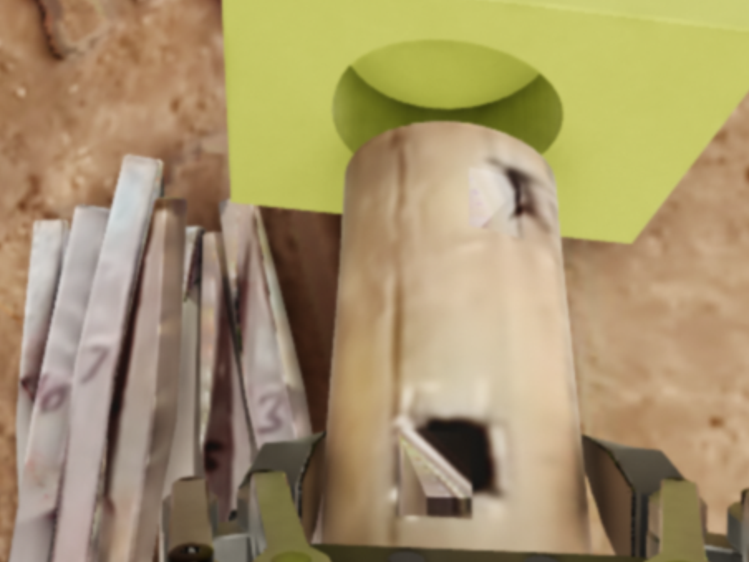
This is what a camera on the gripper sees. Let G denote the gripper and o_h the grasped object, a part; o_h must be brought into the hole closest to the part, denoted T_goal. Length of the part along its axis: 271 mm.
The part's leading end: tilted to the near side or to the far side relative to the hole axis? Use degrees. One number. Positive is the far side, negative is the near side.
3

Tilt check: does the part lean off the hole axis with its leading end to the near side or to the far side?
far side

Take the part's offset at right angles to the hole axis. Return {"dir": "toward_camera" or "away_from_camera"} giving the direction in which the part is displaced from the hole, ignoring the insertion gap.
{"dir": "away_from_camera"}

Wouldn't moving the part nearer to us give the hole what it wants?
Yes

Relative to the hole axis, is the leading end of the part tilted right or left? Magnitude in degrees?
left, 1°

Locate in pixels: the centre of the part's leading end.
(444, 185)

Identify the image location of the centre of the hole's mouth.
(441, 120)

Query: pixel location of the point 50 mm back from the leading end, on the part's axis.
(445, 336)

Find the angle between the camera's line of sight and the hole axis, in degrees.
53°

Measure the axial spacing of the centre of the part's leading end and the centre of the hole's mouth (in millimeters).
5 mm

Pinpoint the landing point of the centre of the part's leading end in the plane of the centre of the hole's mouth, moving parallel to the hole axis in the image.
(445, 172)

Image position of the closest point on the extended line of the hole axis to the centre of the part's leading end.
(440, 133)

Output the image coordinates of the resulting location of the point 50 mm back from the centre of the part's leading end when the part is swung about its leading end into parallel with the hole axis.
(442, 340)
